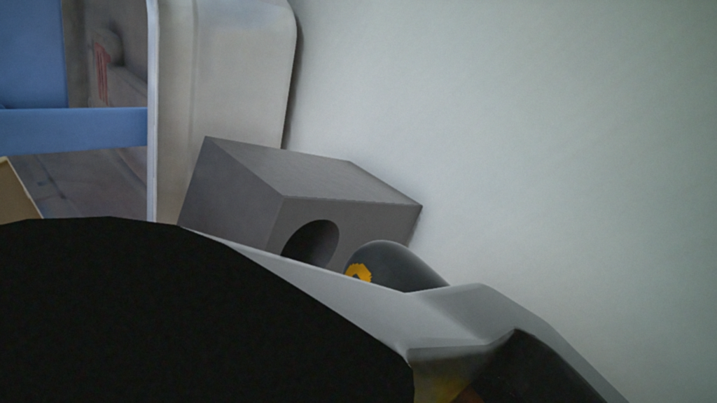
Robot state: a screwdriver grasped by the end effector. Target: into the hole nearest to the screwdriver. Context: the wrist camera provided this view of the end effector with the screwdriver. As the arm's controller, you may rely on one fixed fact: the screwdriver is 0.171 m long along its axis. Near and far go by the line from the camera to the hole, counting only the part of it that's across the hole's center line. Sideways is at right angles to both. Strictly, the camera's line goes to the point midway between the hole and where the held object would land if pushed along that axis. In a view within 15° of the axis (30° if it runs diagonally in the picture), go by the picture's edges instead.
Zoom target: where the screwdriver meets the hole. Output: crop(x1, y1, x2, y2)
crop(240, 90, 500, 350)
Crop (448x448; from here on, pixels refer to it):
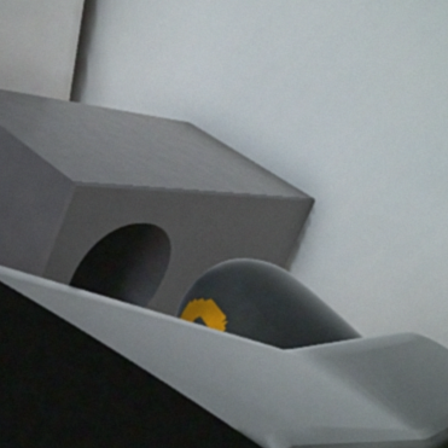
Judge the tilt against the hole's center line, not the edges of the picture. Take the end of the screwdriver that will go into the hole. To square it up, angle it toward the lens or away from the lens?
Toward the lens
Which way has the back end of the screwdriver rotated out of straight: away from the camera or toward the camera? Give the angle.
Toward the camera, 6°
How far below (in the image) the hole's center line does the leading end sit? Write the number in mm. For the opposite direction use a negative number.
-6.3
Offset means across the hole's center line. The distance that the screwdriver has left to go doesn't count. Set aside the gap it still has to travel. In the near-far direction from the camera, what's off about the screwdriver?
It's too near the camera.
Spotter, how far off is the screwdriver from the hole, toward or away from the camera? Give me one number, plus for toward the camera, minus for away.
+12.9 mm
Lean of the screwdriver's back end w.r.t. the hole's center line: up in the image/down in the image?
down
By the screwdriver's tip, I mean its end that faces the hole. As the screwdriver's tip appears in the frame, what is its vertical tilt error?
Tip tilted up
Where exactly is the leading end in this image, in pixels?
[215, 293]
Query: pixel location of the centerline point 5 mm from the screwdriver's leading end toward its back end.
[239, 321]
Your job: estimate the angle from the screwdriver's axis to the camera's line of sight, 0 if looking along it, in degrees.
54
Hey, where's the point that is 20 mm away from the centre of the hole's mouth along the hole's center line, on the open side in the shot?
[217, 361]
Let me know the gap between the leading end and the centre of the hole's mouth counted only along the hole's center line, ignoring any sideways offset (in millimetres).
21.0
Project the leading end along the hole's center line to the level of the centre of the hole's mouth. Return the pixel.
[104, 207]
